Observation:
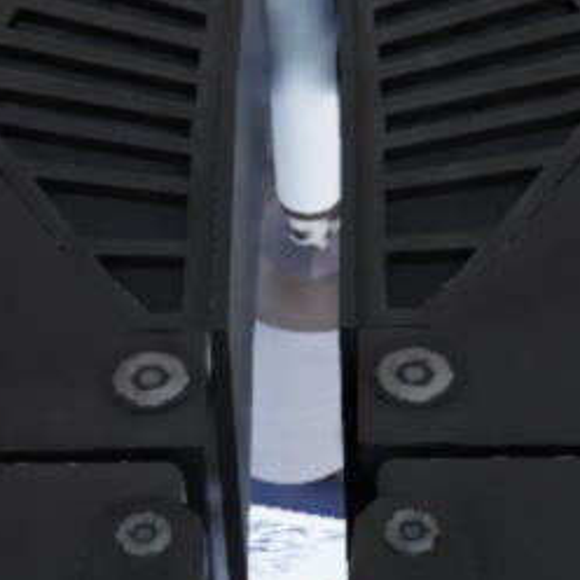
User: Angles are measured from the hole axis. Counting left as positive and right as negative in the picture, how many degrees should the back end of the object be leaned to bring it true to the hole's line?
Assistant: -7°
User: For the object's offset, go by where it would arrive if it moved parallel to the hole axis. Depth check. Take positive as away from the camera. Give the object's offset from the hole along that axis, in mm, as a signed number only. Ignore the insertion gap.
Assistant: -2.0
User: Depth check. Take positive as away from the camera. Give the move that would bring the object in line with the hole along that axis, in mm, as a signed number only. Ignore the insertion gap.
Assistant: +2.0
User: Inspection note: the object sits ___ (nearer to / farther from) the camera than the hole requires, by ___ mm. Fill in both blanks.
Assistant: Nearer to, 2.0 mm
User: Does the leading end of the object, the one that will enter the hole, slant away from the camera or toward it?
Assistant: toward
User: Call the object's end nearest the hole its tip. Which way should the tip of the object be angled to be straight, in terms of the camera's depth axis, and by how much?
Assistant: Away from the camera, 17°
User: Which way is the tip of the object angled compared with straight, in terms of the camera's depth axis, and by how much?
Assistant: Toward the camera, 17°
